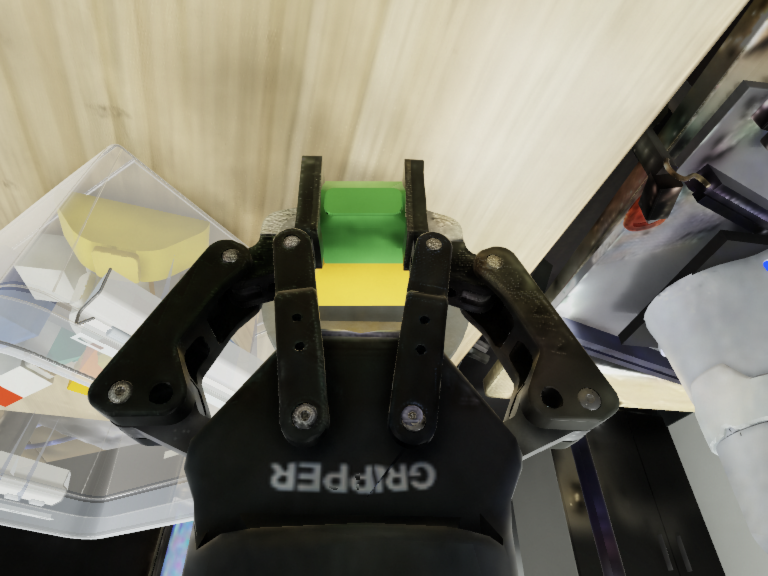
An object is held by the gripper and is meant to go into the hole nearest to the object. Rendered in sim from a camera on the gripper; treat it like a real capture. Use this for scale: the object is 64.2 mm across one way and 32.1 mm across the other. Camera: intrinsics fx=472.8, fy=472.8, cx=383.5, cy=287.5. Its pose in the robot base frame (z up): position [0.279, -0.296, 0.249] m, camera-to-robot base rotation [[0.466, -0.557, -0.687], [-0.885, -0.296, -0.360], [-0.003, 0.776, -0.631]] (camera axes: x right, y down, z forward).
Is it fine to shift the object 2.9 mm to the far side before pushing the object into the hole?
Not yet. That move goes the wrong way. Move the object 2.9 mm to the near side. Then guide it straight in.

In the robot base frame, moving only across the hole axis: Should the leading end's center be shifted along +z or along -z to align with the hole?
+z

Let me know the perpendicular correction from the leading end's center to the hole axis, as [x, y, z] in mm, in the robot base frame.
[-0.6, -0.7, 2.8]

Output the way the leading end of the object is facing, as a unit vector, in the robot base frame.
[-0.85, -0.43, -0.29]

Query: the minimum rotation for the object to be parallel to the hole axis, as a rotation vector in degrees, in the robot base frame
[0, 0, -1]

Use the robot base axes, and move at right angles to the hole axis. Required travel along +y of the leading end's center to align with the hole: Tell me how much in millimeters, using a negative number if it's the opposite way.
-0.7
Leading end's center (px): (366, 276)
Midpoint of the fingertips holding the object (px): (365, 175)
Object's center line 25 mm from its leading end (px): (365, 254)
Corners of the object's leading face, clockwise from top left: (304, 247), (428, 247), (431, 305), (300, 306)
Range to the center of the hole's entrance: 25.2 cm
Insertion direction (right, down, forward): [-0.03, 0.37, 0.93]
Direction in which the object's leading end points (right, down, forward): [-0.02, 0.37, 0.93]
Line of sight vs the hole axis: 21°
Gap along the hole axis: 14.8 mm
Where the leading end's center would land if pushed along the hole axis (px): (366, 286)
